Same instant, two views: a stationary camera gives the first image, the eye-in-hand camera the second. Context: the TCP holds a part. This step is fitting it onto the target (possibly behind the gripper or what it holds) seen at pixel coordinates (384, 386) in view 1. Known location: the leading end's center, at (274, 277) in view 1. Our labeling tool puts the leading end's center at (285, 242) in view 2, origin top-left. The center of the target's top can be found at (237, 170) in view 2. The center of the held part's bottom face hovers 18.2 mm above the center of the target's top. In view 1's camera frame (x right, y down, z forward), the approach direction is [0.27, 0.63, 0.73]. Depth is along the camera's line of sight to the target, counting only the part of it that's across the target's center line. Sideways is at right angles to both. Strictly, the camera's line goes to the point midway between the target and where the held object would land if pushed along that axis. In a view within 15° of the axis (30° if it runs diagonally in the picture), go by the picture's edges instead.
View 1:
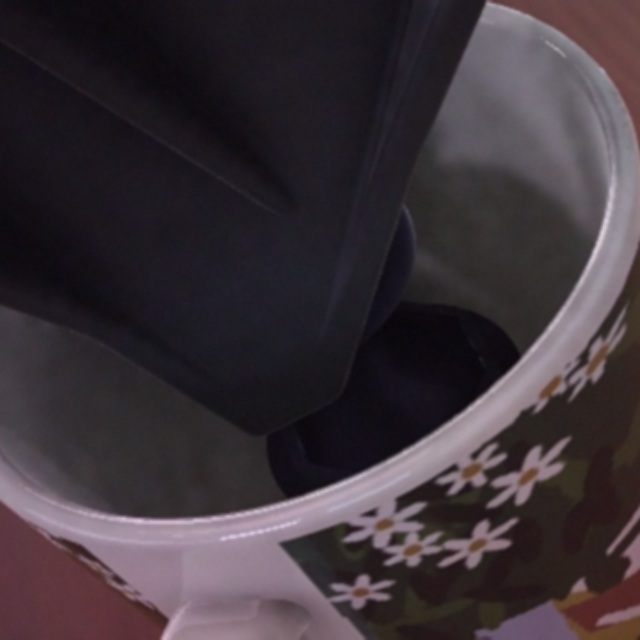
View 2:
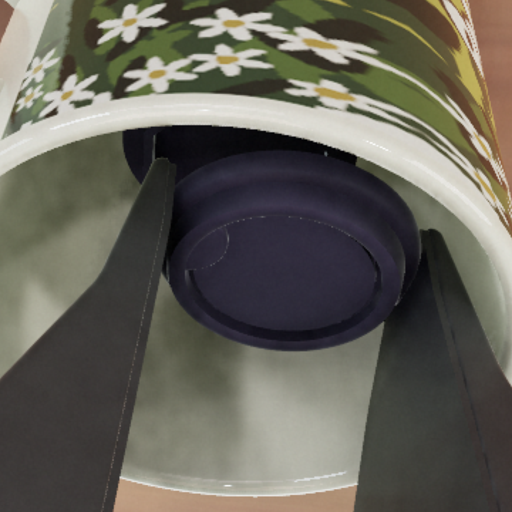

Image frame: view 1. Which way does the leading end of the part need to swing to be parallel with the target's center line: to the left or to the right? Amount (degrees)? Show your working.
Leading end at (274, 277)
10 mm back along its center line: (242, 221)
If it were straight, that would be at (240, 221)
The difference has a component of 2.0 px to the right
At about 8.71 px/mm, that's 2.0 / 8.71 = 0.2 mm
Its back end leans asin(0.2 / 10) = 1° that way, so its leading end points to the left
Answer: 1° right

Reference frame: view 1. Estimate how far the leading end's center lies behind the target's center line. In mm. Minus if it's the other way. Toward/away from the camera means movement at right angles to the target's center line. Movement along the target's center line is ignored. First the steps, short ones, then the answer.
View 1: leading end at (274, 277), target at (384, 386)
View 2: leading end at (285, 242), target at (237, 170)
Let g be the gap along the axis, d the offset away from view 1's camera, and s the offset to the right in view 1
s ≈ -4.9 mm
In view 1 it looks 18.0 mm out along the axis: 0.69 g + 0.73 d + 0.01 s = 18.0
In view 2 it looks 7.4 mm across the axis (right is positive): 1.0 d + 0.05 s = 7.4
Solving: g = 18.1 mm, d = 7.6 mm
Answer: 7.6

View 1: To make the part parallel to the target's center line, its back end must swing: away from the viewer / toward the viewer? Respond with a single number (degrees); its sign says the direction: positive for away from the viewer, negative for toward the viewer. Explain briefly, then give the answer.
Leading end at (274, 277)
10 mm back along its center line: (242, 221)
If it were straight, that would be at (240, 221)
The difference has a component of 1.0 px toward the viewer
At about 5.32 px/mm, that's 1.0 / 5.32 = 0.2 mm
Its back end leans asin(0.2 / 10) = 1° that way, so its leading end points away from the viewer
Answer: 1

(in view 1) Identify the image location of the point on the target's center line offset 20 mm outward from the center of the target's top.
(326, 284)

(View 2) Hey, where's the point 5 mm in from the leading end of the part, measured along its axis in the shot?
(283, 270)

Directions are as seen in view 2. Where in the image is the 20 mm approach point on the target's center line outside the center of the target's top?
(228, 272)

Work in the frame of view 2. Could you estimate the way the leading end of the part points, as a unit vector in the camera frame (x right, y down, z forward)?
[0.13, -0.73, 0.67]

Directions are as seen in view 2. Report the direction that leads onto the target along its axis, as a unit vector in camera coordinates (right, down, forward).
[0.11, -0.71, 0.69]

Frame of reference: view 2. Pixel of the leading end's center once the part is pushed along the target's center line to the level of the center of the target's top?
(290, 149)

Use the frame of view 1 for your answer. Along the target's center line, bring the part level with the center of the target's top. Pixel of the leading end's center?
(329, 369)
